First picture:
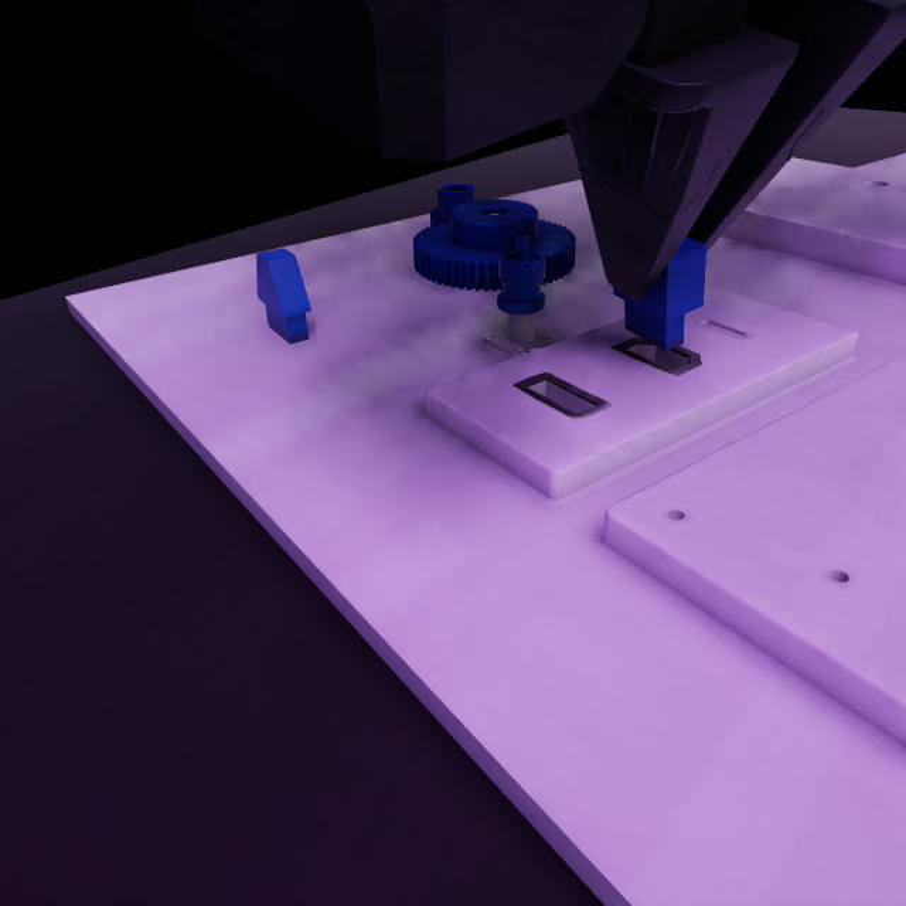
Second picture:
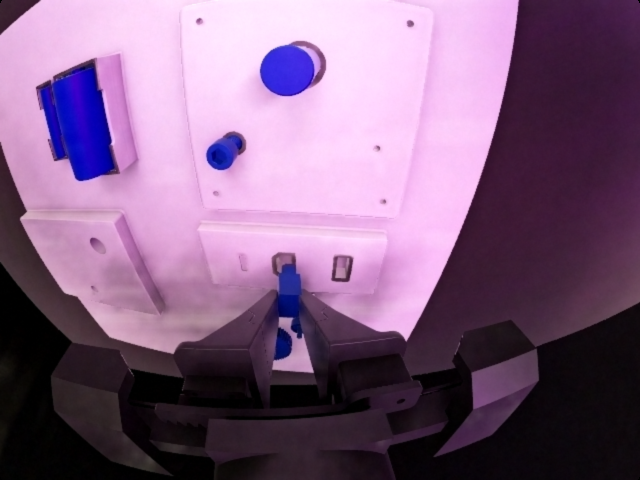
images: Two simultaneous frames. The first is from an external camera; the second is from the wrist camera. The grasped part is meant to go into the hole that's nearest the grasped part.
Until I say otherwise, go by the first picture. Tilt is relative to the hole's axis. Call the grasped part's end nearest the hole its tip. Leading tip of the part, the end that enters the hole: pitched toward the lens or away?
Away
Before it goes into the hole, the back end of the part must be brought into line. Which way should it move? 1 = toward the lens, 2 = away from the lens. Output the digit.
2
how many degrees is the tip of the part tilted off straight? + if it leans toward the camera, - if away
-7°
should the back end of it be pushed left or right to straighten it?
right
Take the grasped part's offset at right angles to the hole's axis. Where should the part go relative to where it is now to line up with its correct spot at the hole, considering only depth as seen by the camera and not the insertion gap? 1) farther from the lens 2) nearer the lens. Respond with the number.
1
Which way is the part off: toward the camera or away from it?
Toward the camera, 2.4 mm.
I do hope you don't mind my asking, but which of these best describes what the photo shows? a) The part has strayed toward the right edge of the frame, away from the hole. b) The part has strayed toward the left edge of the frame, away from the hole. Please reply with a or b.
b
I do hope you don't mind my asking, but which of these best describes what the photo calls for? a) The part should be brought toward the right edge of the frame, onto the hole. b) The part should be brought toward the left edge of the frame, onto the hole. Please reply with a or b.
a
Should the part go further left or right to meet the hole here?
right
